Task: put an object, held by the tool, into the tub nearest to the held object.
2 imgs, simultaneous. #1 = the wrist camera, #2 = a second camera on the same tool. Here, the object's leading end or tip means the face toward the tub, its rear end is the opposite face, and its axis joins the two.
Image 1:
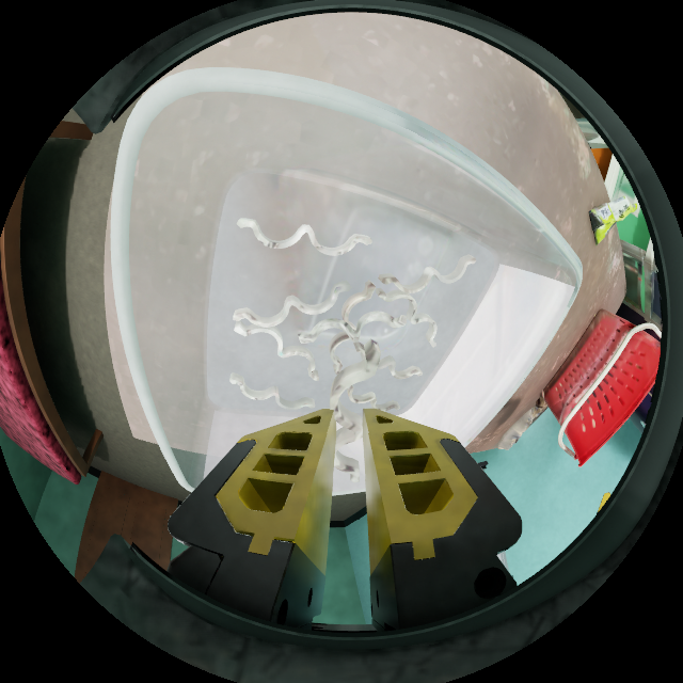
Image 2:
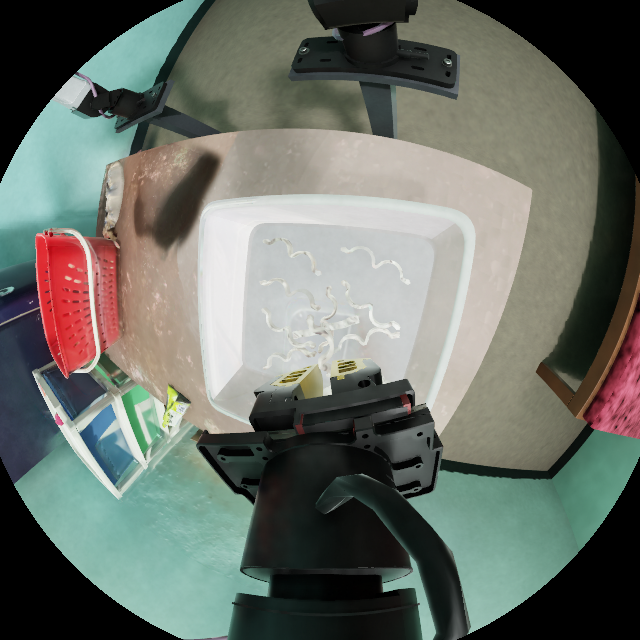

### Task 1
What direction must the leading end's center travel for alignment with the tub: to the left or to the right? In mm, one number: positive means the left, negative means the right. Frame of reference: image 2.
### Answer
+24.3
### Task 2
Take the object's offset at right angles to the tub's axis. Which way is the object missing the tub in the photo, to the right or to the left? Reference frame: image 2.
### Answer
It's missing it to the right.
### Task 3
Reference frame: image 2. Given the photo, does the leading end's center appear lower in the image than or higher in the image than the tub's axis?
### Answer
Lower
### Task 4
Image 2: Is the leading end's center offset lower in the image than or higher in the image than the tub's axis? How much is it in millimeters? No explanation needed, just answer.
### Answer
Lower, 7.3 mm
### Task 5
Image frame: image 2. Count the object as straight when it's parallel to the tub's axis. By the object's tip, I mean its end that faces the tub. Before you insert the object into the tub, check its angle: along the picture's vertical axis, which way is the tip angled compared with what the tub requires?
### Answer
Up
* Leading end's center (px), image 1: (348, 420)
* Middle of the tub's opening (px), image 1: (386, 410)
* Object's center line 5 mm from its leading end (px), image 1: (348, 429)
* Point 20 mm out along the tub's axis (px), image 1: (400, 443)
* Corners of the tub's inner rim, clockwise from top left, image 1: (144, 91), (584, 276), (436, 473), (192, 490)
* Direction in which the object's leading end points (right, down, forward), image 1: [0.01, -0.45, 0.89]
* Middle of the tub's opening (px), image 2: (300, 343)
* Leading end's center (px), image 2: (326, 359)
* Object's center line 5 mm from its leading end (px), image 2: (326, 363)
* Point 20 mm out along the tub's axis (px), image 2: (291, 352)
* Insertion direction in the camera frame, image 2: [0.30, -0.26, 0.92]
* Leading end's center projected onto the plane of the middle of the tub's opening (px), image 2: (329, 355)
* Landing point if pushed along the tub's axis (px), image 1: (343, 404)
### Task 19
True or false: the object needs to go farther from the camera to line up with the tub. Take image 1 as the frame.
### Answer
True
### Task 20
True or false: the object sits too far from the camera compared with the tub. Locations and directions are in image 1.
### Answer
False
